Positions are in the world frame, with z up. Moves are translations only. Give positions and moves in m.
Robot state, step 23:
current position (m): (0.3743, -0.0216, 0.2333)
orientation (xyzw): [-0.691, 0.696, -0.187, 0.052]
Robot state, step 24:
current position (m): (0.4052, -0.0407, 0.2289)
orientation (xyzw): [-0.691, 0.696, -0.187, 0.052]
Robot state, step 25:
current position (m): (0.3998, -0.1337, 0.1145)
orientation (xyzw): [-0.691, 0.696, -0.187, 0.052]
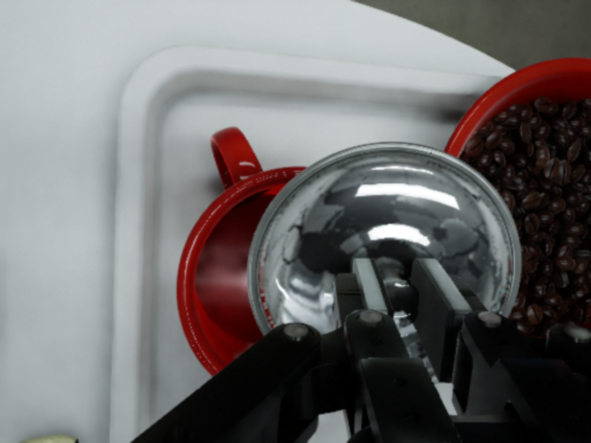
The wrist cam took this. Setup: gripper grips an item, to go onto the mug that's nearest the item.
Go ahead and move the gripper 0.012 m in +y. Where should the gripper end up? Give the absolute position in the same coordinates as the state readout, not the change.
(0.3998, -0.1217, 0.1145)
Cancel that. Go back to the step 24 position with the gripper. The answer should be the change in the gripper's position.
(0.0054, 0.0930, 0.1144)
